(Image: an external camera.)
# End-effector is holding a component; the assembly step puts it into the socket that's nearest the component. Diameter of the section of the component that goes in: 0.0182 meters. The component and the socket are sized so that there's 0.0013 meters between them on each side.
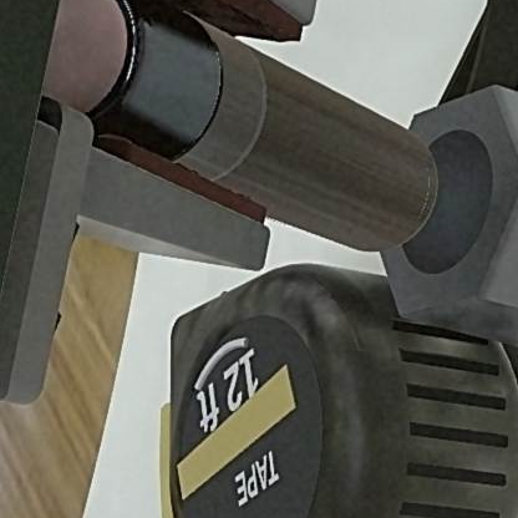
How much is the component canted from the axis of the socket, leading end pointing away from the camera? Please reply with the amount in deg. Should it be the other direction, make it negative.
+27.9

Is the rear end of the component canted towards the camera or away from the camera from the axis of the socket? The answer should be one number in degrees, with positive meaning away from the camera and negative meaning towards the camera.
-27.9

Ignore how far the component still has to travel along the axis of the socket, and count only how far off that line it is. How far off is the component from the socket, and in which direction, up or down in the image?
0.8 mm down
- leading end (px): (381, 189)
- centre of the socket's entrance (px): (444, 201)
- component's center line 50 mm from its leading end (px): (197, 107)
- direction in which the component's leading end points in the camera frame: [0.49, 0.12, 0.86]
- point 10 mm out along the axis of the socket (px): (388, 185)
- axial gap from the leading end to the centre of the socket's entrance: 11.0 mm
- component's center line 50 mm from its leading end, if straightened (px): (65, 97)
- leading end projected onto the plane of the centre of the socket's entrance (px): (443, 207)
